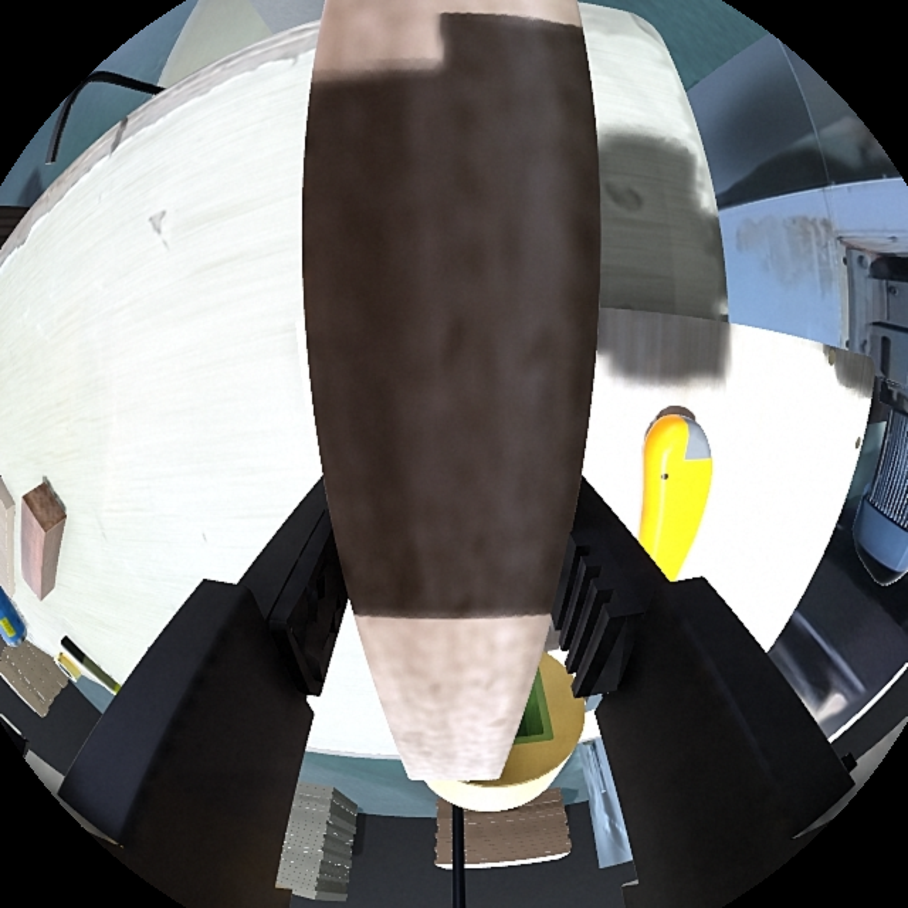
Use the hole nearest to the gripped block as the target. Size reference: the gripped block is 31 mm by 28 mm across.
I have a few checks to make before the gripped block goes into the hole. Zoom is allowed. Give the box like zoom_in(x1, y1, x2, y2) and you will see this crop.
zoom_in(180, 458, 630, 908)
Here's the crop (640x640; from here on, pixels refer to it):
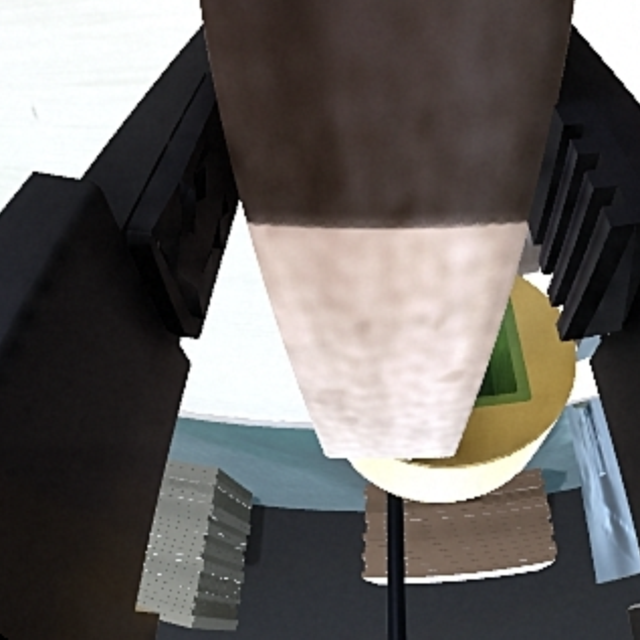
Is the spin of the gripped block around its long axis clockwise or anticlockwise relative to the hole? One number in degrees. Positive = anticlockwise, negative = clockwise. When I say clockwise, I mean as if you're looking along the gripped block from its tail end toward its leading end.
0
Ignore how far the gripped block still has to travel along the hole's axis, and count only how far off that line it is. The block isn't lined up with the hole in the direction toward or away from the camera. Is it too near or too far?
Too near
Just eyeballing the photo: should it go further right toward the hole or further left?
It should go further right.
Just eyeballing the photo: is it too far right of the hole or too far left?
It's too far left.
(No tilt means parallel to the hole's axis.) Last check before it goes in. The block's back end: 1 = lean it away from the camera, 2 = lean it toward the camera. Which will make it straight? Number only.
1
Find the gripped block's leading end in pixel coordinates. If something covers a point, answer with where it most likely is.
[389, 411]
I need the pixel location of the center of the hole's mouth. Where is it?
[448, 351]
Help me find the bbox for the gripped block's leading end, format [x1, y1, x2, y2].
[325, 364, 455, 458]
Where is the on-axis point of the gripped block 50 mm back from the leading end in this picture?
[388, 321]
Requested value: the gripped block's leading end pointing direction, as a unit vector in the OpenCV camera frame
[0.00, 0.92, 0.40]
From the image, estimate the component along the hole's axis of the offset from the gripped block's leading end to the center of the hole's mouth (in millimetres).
9.5 mm
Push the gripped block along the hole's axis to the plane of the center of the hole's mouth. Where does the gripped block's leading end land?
[390, 423]
